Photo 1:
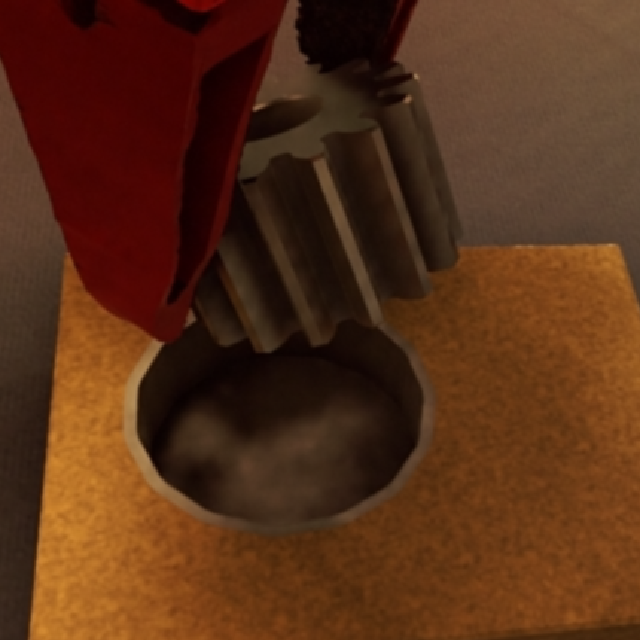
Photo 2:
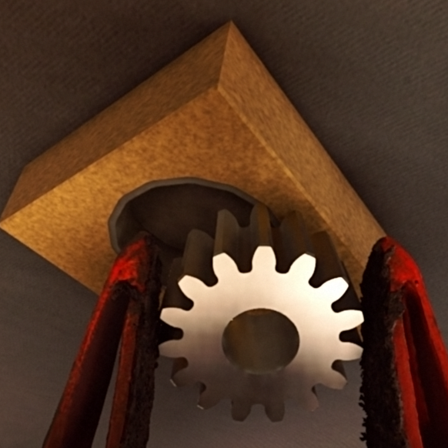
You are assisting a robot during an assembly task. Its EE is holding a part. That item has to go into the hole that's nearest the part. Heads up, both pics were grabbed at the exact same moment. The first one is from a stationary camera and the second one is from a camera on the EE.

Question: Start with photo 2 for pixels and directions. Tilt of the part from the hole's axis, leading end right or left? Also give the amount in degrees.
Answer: left, 2.0°

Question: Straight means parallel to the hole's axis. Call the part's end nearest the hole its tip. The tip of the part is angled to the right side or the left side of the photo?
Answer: It is angled to the left side.

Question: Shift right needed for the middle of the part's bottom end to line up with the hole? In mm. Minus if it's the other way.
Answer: -16.2

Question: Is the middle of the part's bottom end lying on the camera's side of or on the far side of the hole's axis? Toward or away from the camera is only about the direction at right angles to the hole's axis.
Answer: camera's side

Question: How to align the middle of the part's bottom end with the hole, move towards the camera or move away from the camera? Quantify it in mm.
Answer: away, 3.5 mm

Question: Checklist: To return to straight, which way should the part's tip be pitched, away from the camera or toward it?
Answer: The tip should be pitched 27.5° toward the camera.

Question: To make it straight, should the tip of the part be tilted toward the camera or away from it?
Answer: The tip should be tilted 27.5° toward the camera.
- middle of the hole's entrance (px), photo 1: [283, 401]
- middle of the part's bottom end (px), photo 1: [331, 273]
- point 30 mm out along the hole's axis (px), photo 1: [277, 265]
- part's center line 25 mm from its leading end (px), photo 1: [271, 119]
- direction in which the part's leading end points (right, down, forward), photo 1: [0.23, 0.77, 0.60]
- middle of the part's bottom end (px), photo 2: [257, 287]
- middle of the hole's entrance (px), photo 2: [198, 246]
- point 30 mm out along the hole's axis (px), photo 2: [180, 344]
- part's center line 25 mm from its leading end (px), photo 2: [260, 341]
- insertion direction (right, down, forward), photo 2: [0.10, -0.82, 0.57]
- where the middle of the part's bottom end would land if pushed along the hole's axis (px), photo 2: [261, 246]
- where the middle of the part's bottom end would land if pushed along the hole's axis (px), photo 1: [330, 329]

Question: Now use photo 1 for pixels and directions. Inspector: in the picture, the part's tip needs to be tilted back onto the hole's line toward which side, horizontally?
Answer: Left

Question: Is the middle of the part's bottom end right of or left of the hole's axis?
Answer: right

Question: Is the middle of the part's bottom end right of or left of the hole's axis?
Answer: right

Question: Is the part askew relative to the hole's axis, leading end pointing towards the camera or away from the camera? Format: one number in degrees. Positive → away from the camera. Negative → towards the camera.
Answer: -19.8

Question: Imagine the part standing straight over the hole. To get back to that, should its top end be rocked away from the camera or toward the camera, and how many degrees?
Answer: Toward the camera, 19.8 degrees.

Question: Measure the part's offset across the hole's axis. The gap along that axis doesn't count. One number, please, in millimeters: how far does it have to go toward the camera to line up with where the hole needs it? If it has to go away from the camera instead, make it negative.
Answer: +14.7 mm

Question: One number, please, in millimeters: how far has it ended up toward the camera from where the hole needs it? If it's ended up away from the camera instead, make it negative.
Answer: -14.7 mm
